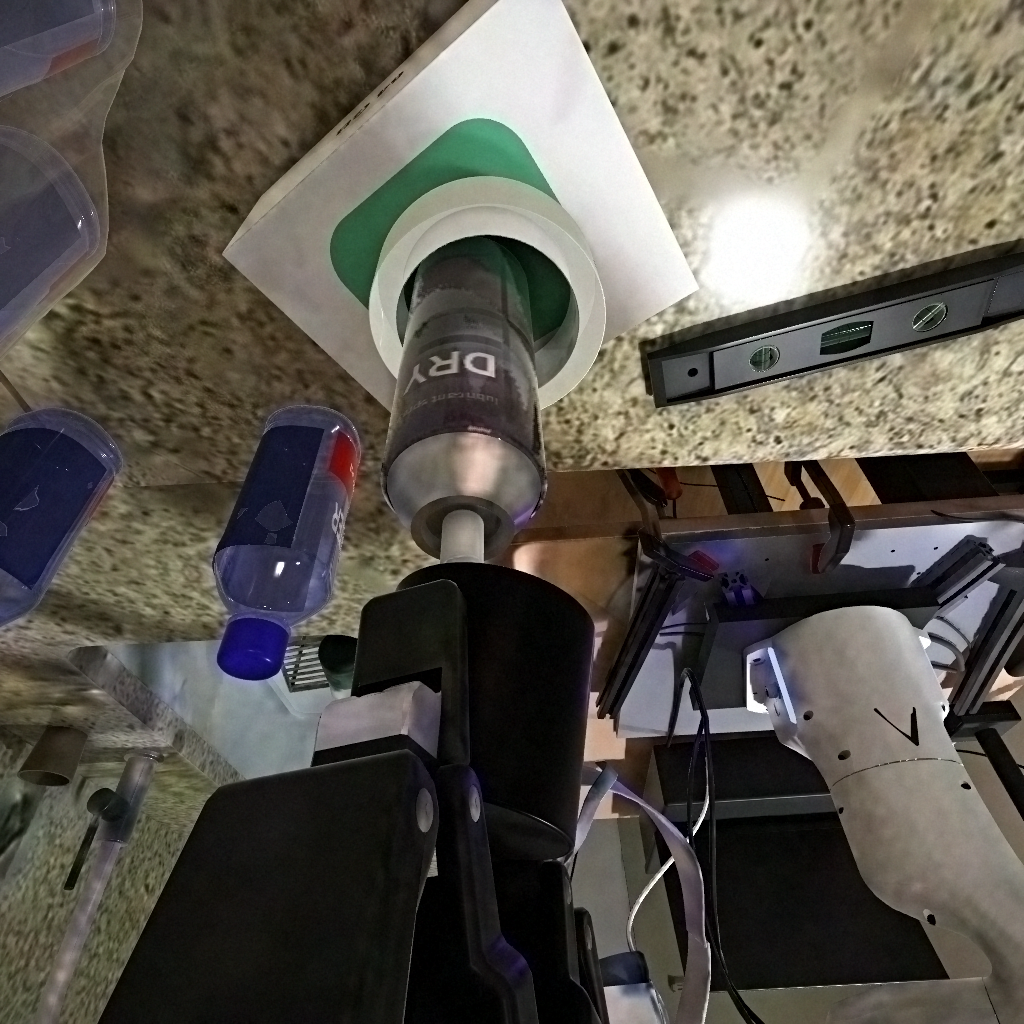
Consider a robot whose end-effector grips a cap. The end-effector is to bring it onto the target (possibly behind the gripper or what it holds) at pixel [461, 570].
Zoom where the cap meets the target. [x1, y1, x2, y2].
[340, 480, 670, 810]
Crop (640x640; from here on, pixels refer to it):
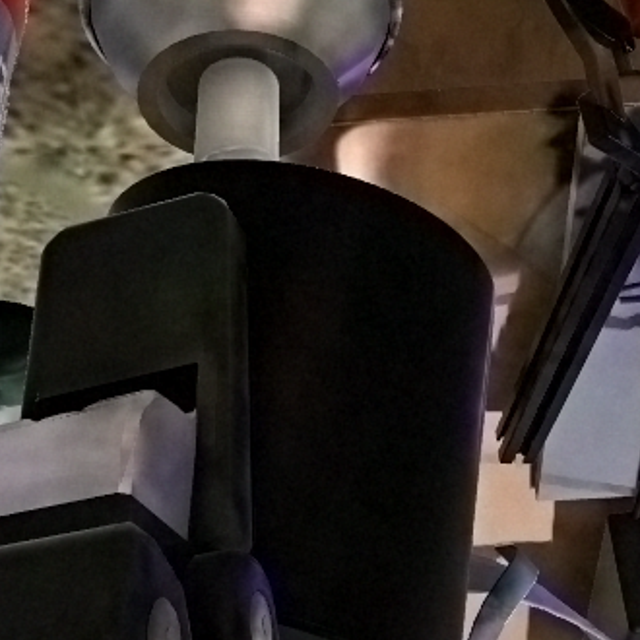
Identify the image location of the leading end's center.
(297, 276)
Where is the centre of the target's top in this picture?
(235, 175)
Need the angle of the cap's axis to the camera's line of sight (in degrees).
61
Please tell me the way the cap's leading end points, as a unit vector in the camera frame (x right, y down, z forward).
[0.18, -0.75, 0.64]
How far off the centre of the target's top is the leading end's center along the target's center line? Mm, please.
17 mm
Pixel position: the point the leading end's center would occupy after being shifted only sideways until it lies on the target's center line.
(231, 283)
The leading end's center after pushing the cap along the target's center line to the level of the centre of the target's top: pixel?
(296, 168)
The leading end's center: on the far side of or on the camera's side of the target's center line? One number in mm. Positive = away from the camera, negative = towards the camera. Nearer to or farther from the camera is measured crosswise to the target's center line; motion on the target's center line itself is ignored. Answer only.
-2
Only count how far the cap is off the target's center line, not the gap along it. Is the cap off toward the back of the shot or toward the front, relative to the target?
Toward the front
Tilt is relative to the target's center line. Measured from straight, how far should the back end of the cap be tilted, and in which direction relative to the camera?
3°, toward the camera
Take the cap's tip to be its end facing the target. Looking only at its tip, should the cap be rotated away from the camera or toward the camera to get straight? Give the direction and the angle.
Away from the camera, 3°
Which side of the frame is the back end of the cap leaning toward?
Left
